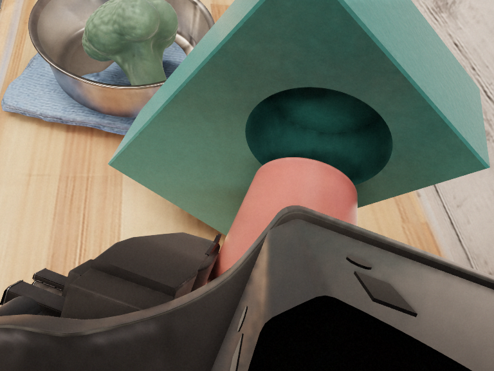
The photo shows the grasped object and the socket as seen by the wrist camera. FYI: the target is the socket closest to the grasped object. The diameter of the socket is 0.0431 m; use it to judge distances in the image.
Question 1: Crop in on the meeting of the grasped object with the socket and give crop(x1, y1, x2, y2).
crop(190, 40, 430, 280)
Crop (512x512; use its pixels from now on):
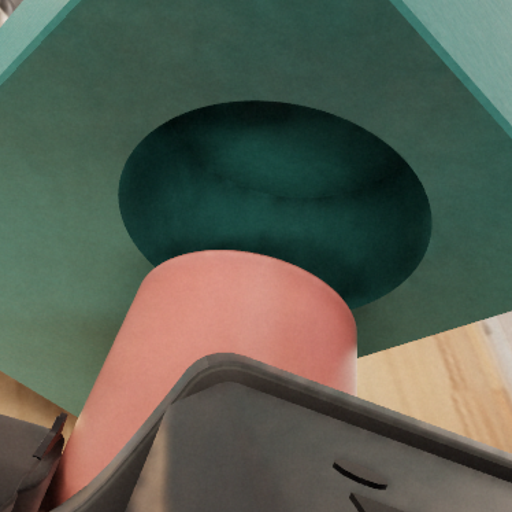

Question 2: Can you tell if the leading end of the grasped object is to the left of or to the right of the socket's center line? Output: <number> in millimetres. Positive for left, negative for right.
0.3

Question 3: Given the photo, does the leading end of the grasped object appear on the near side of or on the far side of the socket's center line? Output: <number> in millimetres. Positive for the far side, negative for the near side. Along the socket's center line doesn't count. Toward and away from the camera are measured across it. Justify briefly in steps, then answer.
Leading end at (243, 319), socket at (266, 225)
Gap along the axis ≈ 7.4 mm
Pushed straight in, it lands at (252, 281)
Its miss has a component of 57.7 px to the far side
Scale that way ≈ 4.35 px/mm
Offset = 57.7 / 4.35 = 13.3 mm
So: 13.3
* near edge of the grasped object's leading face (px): (258, 250)
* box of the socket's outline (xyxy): [118, 101, 432, 317]
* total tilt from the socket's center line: 1°
